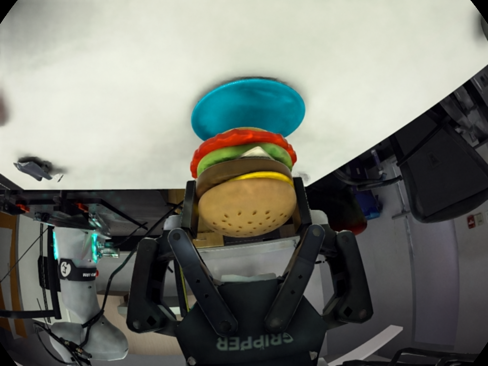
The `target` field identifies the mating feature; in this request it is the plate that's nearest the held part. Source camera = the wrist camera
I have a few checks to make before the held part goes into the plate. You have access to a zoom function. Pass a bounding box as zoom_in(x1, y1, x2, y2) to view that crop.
zoom_in(110, 50, 360, 300)
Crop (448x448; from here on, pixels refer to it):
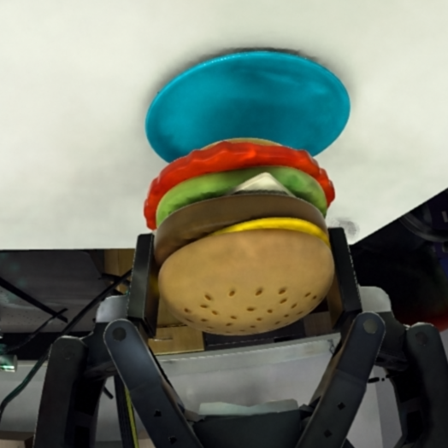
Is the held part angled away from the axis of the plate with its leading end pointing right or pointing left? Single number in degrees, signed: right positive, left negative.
-1
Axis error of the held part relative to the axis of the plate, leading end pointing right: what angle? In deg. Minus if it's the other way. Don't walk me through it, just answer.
-1
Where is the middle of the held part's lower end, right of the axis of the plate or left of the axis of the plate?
Left
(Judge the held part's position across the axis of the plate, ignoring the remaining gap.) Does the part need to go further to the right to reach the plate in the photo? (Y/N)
Y
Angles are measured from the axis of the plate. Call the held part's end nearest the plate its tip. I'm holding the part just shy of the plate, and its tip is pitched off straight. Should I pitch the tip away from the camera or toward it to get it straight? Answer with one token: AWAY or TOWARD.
TOWARD
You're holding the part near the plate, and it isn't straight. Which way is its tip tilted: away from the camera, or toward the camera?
away
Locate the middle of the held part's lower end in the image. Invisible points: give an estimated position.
(236, 184)
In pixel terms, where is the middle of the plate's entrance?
(248, 128)
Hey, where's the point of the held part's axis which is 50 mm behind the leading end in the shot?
(252, 288)
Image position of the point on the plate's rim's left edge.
(153, 145)
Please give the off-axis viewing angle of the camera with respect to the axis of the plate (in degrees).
54°
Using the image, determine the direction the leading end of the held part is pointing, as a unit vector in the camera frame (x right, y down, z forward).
[-0.12, -0.87, 0.48]
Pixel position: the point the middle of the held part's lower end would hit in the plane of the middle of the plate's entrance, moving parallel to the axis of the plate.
(229, 131)
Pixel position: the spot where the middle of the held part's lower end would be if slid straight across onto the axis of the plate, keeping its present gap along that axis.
(257, 181)
